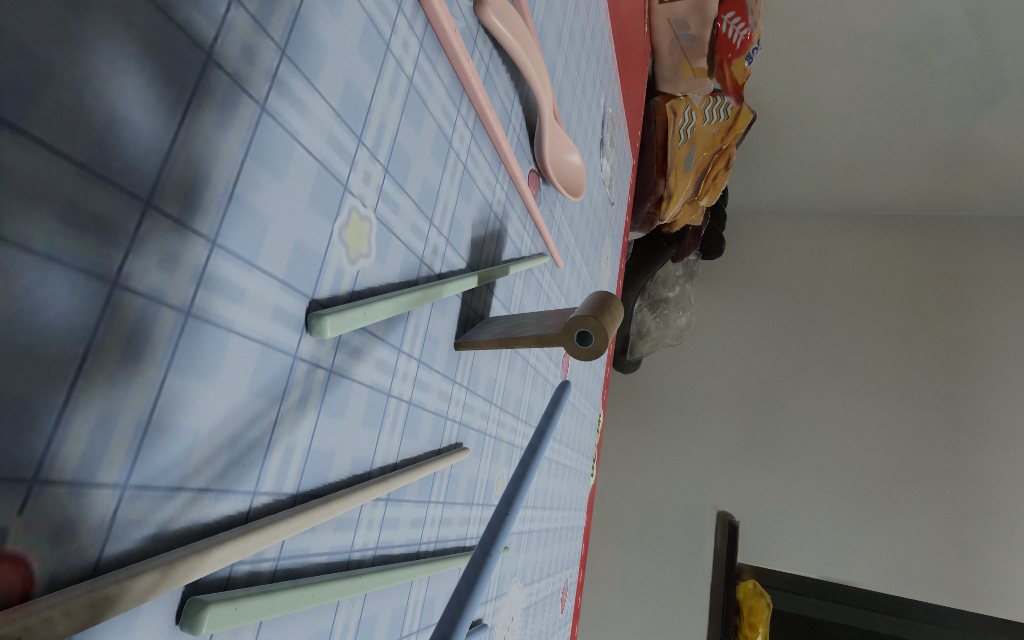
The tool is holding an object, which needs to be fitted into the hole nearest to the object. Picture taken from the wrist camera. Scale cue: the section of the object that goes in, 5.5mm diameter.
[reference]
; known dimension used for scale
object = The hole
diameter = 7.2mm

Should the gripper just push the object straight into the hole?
Not yet. Swing the object's tail end 11° up in the image, pivoting on its leading end. Shift the object 2.4 mm left and 2.6 mm up in the image. Then push it straight in.
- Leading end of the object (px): [567, 381]
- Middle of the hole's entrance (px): [584, 338]
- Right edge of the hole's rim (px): [593, 339]
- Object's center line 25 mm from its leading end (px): [546, 427]
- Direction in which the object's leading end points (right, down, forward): [0.34, -0.47, 0.81]
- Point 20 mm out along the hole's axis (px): [572, 356]
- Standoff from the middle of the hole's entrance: 36.4 mm
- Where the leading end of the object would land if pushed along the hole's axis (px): [589, 345]
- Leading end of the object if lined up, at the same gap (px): [561, 373]
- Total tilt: 11°
